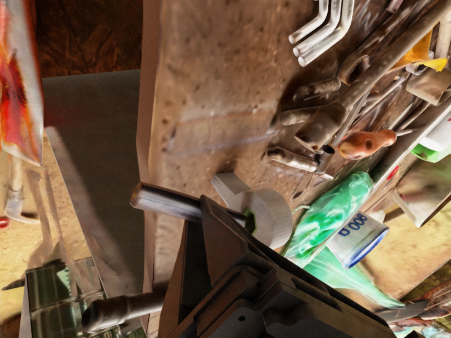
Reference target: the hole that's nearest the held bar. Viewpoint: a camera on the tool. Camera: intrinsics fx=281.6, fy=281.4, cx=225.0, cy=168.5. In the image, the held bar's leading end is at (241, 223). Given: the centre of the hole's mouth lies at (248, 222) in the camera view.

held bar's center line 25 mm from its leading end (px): (217, 216)
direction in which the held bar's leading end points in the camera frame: [0.68, 0.30, 0.67]
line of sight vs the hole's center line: 46 degrees
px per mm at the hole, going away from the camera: 1.0
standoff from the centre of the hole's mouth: 2.5 mm
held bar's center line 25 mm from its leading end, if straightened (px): (215, 229)
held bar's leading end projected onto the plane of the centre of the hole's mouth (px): (243, 222)
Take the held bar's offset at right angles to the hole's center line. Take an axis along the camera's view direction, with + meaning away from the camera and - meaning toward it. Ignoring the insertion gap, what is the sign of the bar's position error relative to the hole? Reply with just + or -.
+
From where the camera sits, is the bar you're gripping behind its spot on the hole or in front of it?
Behind
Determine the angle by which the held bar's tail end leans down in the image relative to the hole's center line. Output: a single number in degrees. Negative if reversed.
-19
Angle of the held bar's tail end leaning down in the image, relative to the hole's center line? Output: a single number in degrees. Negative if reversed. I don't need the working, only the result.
-19
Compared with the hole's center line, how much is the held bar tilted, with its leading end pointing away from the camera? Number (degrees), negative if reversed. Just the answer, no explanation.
10
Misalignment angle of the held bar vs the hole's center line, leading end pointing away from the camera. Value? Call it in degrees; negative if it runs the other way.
10
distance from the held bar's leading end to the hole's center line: 5.0 mm
